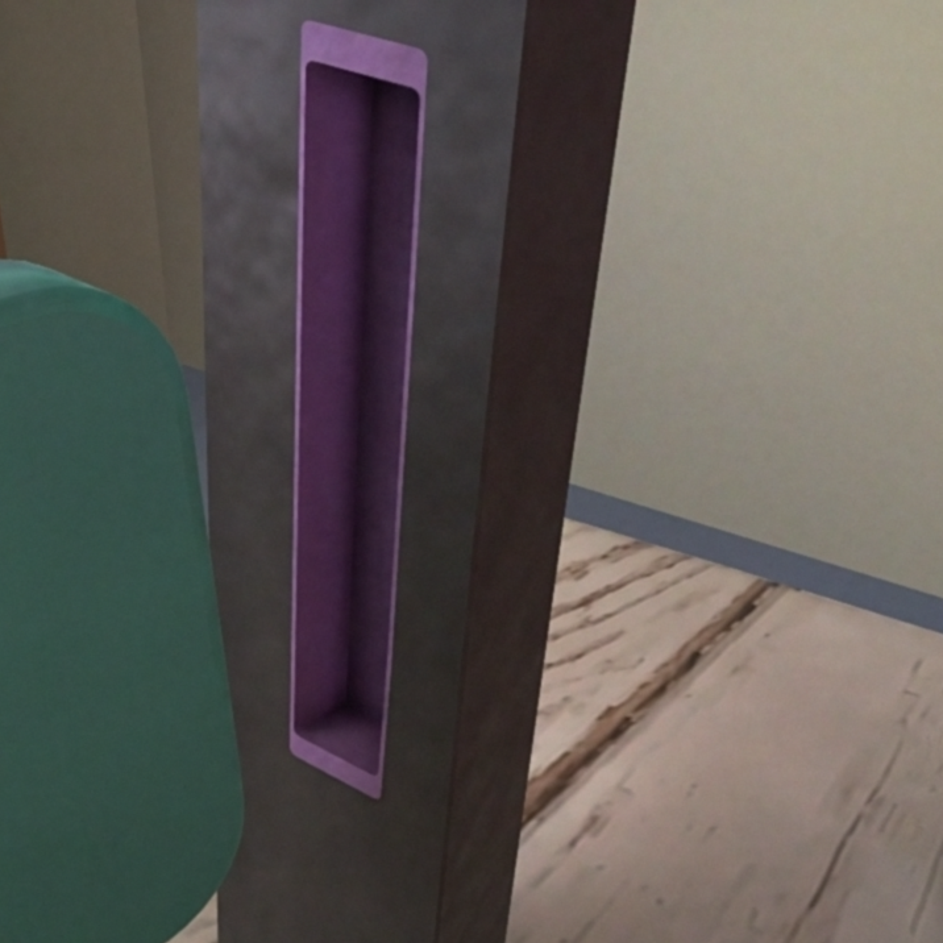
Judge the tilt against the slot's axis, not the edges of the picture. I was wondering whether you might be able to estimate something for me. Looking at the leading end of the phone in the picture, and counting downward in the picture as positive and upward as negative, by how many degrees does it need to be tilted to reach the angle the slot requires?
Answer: +4.3°
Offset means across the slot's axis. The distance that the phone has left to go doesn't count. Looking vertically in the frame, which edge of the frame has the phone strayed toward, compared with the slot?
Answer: The bottom edge
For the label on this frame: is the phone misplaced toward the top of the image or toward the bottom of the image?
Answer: Bottom
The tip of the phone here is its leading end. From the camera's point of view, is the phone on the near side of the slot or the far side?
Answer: The far side.
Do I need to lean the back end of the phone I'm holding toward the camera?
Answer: Yes.
